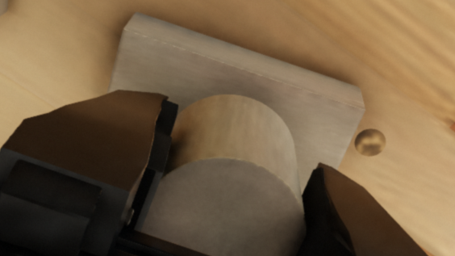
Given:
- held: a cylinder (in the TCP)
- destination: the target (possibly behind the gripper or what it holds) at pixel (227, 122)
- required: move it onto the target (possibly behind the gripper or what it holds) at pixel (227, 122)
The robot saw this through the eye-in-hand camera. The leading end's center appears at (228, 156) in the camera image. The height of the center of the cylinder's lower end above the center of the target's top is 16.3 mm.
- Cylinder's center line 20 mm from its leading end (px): (224, 202)
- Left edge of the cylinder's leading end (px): (162, 145)
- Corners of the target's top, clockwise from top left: (122, 28), (367, 110), (321, 206), (94, 134)
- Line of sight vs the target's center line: 26°
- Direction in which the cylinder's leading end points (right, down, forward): [0.01, -0.39, 0.92]
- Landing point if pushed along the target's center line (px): (234, 123)
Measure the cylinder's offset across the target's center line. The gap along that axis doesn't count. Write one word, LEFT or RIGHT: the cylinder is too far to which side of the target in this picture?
RIGHT
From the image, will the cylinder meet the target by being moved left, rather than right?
Yes
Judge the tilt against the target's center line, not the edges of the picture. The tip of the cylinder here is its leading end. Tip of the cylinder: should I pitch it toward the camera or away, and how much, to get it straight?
Toward, 3°
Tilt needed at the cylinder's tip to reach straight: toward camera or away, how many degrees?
Toward, 3°
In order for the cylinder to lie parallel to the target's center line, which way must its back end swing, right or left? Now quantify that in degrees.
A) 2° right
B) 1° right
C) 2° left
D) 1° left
C
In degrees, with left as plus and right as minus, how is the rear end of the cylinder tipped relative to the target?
-2°
